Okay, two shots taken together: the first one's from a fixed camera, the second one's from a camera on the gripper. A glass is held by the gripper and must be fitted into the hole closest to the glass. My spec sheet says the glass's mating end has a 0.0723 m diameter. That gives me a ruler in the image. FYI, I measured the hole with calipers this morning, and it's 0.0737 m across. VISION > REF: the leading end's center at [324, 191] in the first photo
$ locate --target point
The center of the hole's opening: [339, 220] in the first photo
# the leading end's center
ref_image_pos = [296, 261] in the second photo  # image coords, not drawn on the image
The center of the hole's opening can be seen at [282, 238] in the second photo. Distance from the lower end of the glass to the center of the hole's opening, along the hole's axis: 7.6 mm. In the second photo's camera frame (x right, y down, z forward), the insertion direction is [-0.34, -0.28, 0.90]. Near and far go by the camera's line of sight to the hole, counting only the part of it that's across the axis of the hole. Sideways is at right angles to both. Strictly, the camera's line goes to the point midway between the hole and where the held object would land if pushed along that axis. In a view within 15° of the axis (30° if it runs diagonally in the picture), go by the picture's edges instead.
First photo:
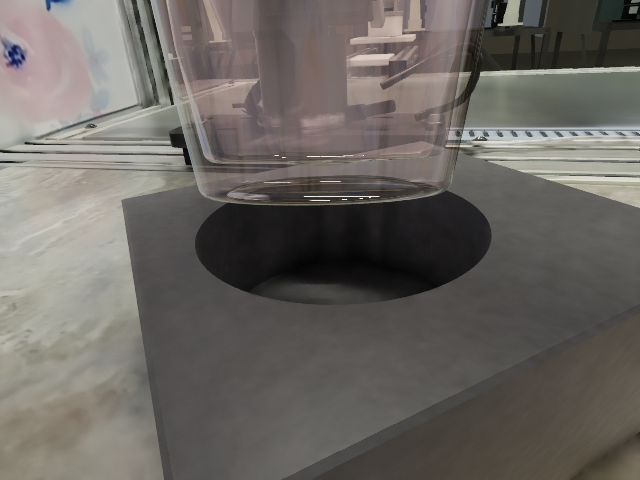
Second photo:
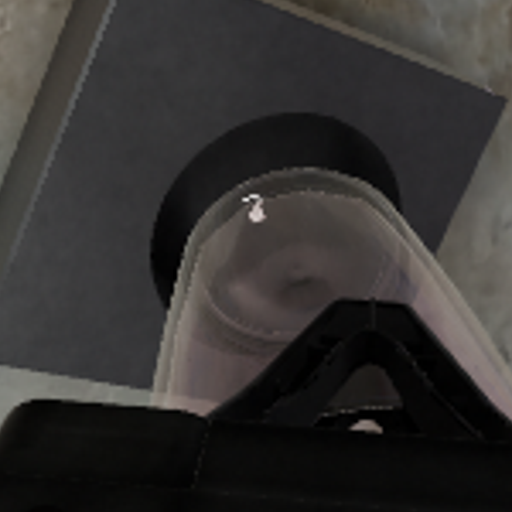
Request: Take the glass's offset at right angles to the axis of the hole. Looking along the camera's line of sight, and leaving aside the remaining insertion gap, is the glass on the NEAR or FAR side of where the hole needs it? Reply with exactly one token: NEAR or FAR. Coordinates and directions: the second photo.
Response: FAR

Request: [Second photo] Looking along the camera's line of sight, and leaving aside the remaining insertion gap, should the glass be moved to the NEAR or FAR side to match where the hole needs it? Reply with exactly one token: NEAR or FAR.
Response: NEAR

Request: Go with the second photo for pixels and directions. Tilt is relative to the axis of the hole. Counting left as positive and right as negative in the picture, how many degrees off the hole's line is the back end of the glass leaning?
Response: 16°

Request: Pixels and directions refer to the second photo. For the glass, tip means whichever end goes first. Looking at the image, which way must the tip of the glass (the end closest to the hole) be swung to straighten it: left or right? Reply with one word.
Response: left
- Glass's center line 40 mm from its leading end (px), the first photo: [320, 21]
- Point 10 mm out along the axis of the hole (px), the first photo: [338, 184]
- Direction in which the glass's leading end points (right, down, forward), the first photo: [0.03, 0.98, 0.20]
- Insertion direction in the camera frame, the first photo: [0.06, 0.89, 0.46]
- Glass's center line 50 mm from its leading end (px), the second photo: [325, 401]
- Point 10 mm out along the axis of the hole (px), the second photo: [294, 255]
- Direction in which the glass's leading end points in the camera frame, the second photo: [-0.12, -0.44, 0.89]
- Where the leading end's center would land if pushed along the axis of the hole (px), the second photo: [286, 249]
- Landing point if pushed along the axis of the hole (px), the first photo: [326, 219]
